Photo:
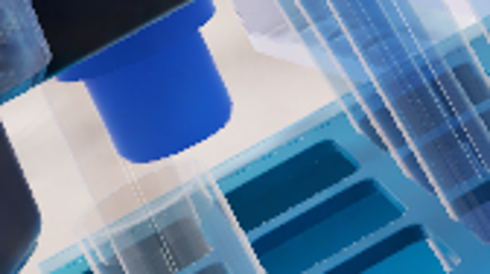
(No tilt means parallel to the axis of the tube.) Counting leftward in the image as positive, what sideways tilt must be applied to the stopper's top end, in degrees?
3.7°
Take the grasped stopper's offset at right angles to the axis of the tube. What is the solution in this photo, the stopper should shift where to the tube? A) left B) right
A
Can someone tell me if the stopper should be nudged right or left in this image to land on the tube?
It should be nudged left.
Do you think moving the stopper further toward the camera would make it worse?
No
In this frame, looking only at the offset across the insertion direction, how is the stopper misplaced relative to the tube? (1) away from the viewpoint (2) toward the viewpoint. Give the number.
1
